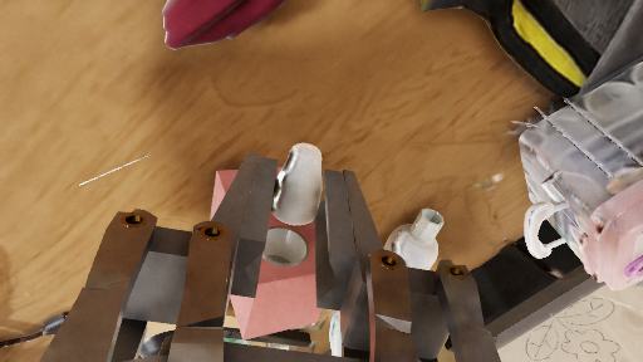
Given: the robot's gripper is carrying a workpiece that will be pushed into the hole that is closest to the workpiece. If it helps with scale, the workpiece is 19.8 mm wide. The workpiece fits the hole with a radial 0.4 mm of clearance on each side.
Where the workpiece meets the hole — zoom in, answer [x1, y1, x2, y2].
[210, 130, 380, 300]
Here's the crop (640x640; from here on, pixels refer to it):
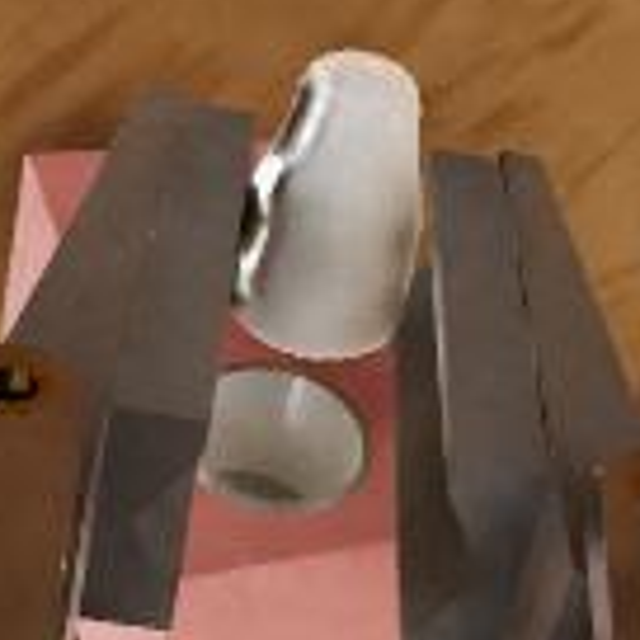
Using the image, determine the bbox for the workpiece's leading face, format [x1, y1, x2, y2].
[222, 259, 395, 366]
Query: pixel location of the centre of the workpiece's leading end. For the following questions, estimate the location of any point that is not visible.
(309, 311)
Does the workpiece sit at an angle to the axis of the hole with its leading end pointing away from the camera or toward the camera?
Toward
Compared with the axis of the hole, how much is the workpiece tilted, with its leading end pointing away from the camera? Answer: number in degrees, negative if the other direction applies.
-6
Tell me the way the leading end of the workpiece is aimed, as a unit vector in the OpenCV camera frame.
[-0.24, 0.83, 0.50]
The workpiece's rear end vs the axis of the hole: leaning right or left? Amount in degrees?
Left, 2 degrees
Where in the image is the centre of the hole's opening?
(274, 434)
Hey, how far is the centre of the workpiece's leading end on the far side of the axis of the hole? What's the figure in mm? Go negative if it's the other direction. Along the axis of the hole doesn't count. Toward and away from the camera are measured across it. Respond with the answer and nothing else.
3.3
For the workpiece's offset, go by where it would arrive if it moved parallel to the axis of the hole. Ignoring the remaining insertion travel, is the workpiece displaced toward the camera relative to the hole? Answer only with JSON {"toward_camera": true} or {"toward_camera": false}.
{"toward_camera": false}
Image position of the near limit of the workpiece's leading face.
(293, 363)
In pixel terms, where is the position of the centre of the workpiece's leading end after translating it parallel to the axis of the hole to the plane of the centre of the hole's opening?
(278, 414)
